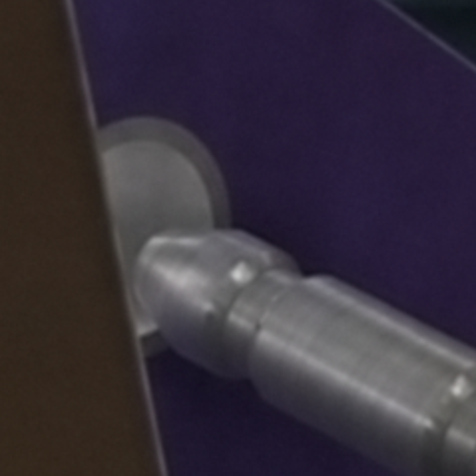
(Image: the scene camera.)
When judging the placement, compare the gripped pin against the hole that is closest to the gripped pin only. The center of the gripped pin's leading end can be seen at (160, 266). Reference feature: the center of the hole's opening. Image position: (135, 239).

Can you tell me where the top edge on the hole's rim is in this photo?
(157, 142)
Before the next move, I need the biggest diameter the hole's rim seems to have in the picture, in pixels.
199 px
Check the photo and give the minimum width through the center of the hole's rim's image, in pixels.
154 px
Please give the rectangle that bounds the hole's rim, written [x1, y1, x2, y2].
[55, 141, 212, 337]
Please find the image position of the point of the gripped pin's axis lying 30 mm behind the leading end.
(402, 393)
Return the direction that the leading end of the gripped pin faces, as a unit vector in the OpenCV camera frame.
[-0.67, -0.39, 0.63]
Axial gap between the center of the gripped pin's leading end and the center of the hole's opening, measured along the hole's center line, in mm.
3 mm
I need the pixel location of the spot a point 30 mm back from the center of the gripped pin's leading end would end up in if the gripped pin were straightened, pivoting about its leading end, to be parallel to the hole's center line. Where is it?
(383, 318)
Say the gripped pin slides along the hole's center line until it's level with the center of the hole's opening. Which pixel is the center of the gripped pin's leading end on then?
(136, 260)
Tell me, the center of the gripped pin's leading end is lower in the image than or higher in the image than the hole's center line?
lower
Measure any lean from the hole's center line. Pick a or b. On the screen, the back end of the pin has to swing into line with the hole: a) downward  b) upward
b
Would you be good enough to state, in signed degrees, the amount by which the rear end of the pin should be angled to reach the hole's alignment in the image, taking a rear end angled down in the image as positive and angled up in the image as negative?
-11°
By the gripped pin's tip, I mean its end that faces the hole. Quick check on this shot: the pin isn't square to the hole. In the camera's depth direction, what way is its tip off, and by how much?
Toward the camera, 10°
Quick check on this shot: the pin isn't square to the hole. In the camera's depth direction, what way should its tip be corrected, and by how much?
Away from the camera, 10°
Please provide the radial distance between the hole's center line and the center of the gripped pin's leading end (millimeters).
2 mm
